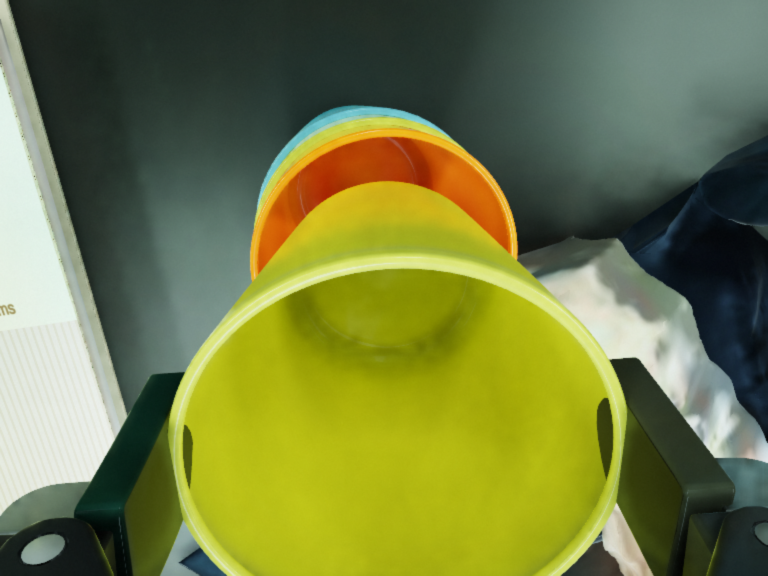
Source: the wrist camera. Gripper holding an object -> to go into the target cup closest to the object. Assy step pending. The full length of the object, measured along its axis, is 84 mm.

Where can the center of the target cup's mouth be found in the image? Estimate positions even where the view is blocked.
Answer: [387, 265]
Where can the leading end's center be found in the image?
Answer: [386, 275]
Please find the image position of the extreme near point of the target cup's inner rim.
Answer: [344, 144]
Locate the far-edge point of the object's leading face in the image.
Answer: [413, 353]
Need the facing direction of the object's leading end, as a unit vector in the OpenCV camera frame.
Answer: [-0.02, -0.41, 0.91]
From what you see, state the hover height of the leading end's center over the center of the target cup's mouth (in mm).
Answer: 7.2 mm
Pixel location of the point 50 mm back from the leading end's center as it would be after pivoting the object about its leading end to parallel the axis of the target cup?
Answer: [416, 362]
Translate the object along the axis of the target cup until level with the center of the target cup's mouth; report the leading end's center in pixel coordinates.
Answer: [383, 266]
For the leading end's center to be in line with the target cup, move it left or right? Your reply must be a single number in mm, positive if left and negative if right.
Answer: -1.2
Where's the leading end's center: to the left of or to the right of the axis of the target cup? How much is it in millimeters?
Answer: left, 1.2 mm
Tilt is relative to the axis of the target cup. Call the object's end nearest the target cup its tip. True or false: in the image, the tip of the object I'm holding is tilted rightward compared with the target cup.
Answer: True
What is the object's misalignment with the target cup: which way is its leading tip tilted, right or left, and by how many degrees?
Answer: Right, 6 degrees
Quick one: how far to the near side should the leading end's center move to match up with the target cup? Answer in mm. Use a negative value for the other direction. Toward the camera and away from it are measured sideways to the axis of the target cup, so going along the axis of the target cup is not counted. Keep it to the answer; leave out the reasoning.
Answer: 0.1
